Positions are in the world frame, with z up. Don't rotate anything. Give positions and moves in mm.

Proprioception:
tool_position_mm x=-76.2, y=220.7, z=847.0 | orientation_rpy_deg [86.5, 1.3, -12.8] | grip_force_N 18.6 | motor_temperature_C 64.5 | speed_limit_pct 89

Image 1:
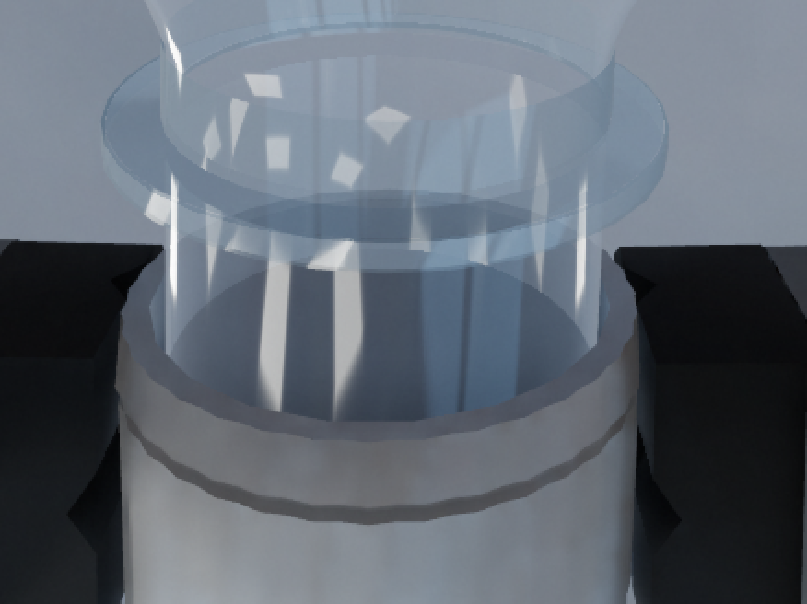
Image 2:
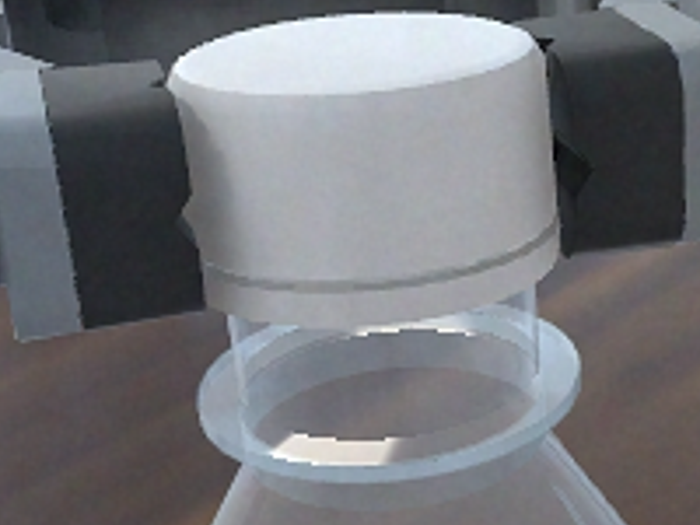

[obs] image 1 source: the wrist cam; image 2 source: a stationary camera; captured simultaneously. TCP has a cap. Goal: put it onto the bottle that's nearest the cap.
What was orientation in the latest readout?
[86.5, 1.3, -12.8]
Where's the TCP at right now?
x=-76.2, y=220.7, z=847.0
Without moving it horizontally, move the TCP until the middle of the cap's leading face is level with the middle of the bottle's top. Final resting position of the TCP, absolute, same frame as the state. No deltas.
x=-76.2, y=220.7, z=837.1
